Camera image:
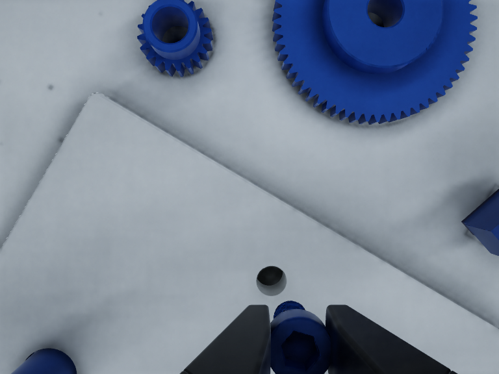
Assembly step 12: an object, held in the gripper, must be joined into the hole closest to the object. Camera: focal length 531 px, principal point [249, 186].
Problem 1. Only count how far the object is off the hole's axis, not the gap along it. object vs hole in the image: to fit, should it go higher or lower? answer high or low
high
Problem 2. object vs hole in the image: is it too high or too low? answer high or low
low
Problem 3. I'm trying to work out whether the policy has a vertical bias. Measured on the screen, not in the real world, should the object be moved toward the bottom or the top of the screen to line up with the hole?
Top
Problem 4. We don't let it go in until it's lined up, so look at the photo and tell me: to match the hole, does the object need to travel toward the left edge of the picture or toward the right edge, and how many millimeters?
Toward the left edge, 2.9 mm
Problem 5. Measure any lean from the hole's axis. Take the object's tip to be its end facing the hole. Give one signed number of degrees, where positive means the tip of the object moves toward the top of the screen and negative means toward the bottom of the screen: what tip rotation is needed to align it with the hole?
3
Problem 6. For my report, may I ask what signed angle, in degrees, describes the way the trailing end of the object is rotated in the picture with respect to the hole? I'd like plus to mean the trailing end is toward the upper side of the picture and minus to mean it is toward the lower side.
+3°
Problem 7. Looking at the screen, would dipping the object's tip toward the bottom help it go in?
No
